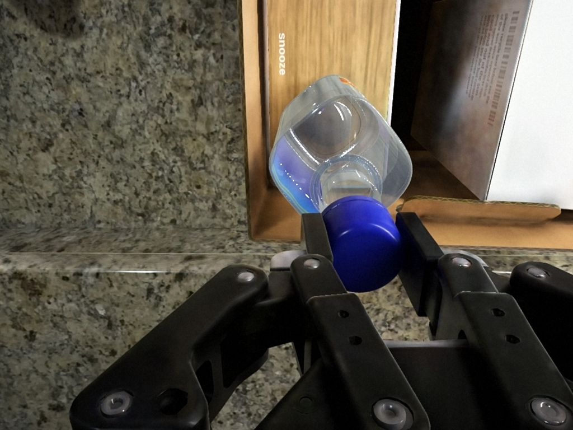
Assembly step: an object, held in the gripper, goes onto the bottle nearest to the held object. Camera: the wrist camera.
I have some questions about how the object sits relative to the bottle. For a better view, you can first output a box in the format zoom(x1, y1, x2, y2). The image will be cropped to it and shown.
zoom(280, 130, 420, 270)
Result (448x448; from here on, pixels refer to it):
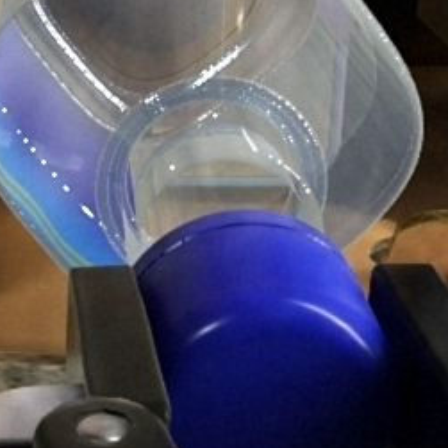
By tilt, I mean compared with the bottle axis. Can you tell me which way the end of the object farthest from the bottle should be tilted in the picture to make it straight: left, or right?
Left
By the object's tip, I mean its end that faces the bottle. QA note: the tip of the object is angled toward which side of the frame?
Left
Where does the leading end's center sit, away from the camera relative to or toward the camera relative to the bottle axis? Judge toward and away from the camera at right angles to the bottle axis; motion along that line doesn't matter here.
Away
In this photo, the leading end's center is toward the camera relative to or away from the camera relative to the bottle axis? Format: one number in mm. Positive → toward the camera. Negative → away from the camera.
-5.9
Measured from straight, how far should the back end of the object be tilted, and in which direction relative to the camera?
6°, toward the camera
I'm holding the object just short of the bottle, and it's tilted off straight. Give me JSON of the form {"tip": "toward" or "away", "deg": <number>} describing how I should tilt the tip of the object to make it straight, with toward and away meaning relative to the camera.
{"tip": "away", "deg": 6}
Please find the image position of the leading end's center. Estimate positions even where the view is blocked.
x=235, y=321
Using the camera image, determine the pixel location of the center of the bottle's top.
x=225, y=242
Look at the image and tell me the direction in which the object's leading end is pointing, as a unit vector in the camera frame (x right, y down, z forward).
[-0.03, -0.46, 0.89]
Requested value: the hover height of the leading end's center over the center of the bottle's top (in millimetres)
11.2
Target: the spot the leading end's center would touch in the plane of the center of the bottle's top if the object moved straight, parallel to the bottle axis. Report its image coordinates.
x=226, y=286
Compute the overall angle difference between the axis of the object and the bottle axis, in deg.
7
